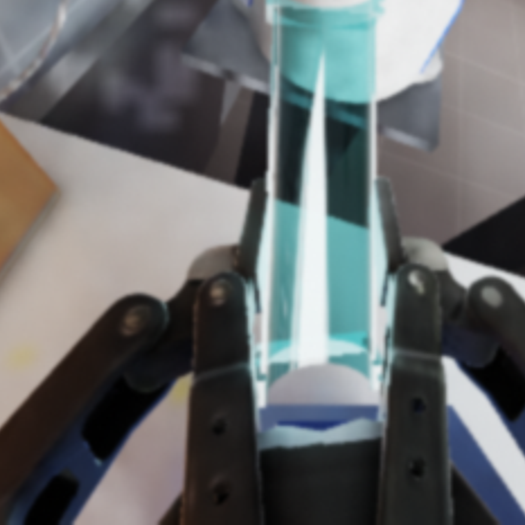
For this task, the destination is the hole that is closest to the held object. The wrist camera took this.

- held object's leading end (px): [316, 376]
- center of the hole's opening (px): [347, 451]
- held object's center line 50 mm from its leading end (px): [319, 227]
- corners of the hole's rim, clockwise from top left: [275, 421], [397, 420], [428, 485], [280, 494]
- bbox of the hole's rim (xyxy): [275, 420, 428, 494]
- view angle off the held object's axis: 61°
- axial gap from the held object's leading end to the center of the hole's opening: 18.9 mm
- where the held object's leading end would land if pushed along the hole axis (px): [305, 435]
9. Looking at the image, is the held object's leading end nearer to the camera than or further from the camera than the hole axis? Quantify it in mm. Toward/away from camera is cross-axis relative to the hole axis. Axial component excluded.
further, 2.4 mm
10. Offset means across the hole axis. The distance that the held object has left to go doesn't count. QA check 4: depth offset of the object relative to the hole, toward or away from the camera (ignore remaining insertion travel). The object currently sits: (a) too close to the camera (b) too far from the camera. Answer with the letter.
b
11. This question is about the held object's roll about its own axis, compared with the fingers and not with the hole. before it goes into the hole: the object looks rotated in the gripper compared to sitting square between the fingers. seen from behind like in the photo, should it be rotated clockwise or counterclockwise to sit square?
clockwise
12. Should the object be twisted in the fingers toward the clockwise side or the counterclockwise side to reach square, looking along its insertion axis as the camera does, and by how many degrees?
the clockwise side, 6 degrees
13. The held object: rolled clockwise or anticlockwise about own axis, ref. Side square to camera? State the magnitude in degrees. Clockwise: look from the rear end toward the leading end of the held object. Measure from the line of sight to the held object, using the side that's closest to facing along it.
anticlockwise, 6°
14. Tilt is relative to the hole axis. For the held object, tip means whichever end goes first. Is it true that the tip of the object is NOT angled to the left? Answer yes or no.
yes
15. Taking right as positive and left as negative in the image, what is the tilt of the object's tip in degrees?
11°
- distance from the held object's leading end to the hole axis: 15.4 mm
